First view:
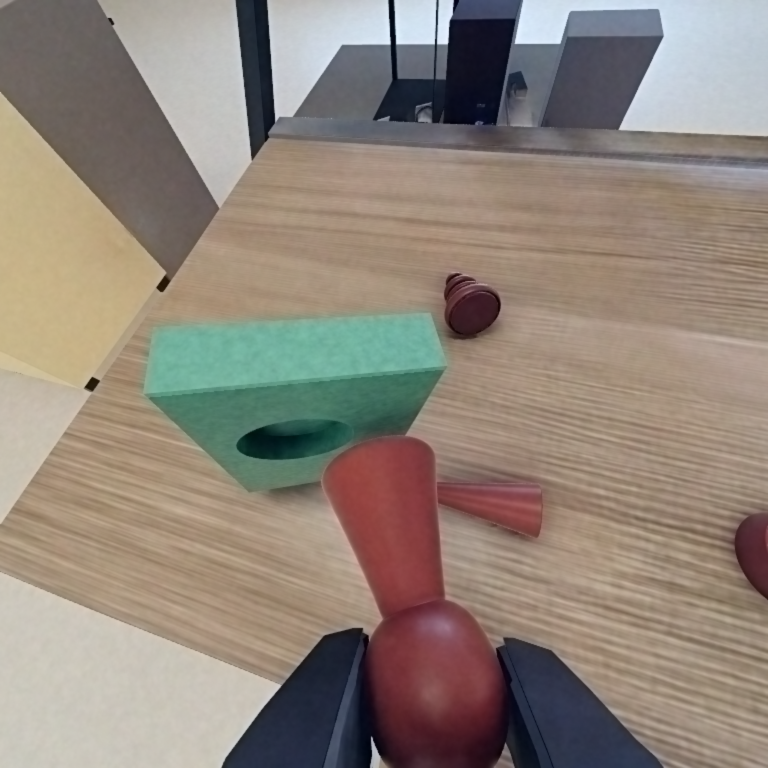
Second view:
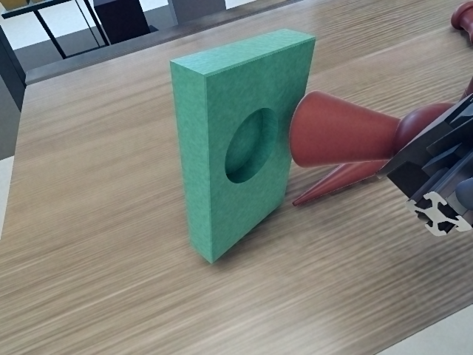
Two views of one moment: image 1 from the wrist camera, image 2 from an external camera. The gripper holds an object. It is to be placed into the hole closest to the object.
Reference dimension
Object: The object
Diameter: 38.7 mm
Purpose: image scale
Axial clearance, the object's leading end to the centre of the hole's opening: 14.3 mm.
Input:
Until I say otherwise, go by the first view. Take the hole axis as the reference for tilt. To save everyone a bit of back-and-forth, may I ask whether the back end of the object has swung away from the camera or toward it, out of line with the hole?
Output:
Toward

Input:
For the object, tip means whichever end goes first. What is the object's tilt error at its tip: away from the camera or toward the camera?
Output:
The tip is off by 16° away from the camera.

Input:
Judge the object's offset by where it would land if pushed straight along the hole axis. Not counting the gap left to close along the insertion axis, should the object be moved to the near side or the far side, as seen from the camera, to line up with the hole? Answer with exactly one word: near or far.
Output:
far
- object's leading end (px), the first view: (378, 466)
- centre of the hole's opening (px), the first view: (298, 441)
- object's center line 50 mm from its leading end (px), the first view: (426, 650)
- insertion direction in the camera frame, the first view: [-0.19, -0.87, 0.45]
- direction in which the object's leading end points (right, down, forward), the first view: [-0.24, -0.71, 0.66]
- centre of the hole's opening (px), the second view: (253, 147)
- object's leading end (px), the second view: (308, 129)
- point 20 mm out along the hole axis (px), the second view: (286, 165)
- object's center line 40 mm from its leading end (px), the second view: (393, 142)
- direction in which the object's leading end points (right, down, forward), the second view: [-0.73, -0.23, 0.65]
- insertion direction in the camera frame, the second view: [-0.73, -0.46, 0.50]
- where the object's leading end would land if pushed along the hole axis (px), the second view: (285, 119)
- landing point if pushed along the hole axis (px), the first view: (371, 427)

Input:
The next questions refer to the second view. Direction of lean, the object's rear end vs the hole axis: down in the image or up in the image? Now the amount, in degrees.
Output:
up, 13°

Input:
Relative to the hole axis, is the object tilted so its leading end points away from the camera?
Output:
yes

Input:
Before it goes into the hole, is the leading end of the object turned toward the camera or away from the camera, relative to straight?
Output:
away
